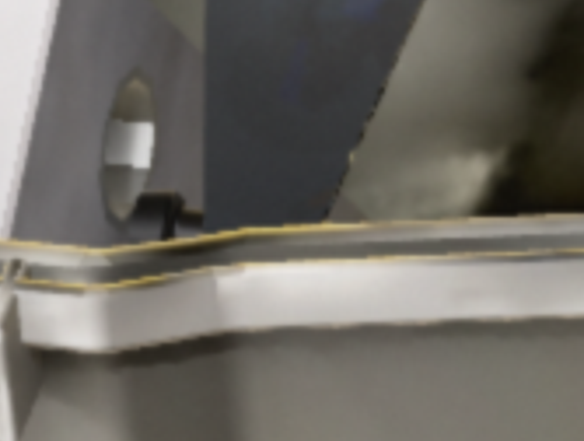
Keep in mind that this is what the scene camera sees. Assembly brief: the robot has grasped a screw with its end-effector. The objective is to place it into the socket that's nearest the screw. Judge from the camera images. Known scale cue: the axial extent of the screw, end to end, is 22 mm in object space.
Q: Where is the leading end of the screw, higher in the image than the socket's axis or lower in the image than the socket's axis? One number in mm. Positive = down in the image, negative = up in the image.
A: 6
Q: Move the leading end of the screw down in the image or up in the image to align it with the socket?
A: Up
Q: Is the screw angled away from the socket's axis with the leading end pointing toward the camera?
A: Yes
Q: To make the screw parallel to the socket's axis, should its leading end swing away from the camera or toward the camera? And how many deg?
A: Away, 5 degrees
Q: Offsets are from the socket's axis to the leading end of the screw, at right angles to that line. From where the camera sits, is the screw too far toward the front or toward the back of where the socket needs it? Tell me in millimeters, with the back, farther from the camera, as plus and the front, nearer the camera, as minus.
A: +2 mm
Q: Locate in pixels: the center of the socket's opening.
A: [129, 149]
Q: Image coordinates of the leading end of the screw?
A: [139, 232]
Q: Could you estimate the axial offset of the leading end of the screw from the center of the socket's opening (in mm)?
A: 1 mm
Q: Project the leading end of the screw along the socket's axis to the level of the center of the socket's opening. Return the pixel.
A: [125, 230]
